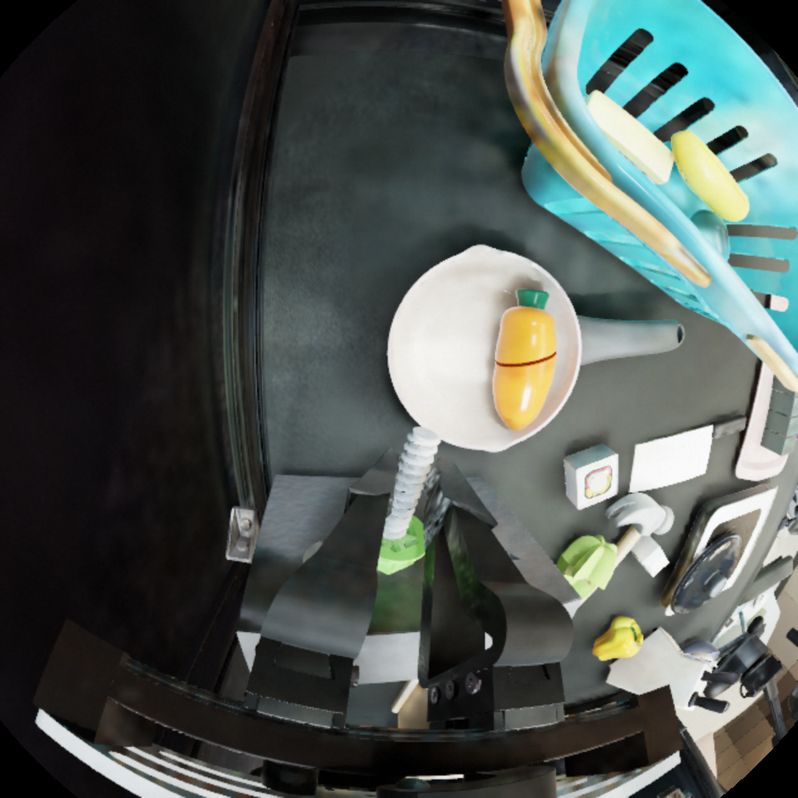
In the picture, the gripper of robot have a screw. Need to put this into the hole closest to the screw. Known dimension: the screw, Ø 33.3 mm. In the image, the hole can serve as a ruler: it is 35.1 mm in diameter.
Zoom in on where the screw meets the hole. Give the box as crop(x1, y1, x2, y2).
crop(280, 380, 570, 670)
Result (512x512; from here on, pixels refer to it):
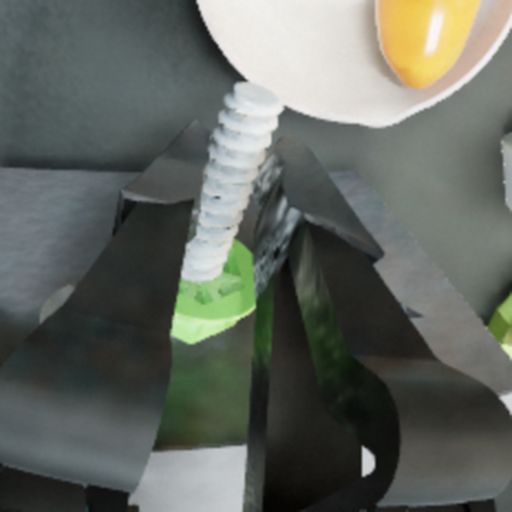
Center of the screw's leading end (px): (183, 302)
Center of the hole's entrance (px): (108, 318)
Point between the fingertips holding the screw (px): (233, 144)
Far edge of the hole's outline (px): (113, 278)
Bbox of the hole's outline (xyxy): [40, 278, 175, 366]
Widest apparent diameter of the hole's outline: 136 px
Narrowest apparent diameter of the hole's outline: 87 px
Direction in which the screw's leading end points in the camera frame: [-0.26, 0.90, 0.35]
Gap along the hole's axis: 11.3 mm
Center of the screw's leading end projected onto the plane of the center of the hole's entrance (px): (179, 336)
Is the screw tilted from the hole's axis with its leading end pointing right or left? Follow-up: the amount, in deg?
9° left
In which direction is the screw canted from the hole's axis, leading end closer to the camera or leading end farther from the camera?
Farther
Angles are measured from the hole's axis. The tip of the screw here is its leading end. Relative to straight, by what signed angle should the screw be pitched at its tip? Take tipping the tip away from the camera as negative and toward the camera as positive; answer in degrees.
+7°
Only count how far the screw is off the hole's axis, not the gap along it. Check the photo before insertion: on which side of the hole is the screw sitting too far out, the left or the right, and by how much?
The right, 18.5 mm
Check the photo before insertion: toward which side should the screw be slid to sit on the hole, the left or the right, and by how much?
The left, 18.5 mm
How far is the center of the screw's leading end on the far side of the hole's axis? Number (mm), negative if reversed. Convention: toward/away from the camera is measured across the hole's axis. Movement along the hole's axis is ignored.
-4.8
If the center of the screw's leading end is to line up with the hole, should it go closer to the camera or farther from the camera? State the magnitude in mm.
4.8 mm farther
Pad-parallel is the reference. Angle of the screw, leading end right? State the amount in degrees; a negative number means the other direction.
1
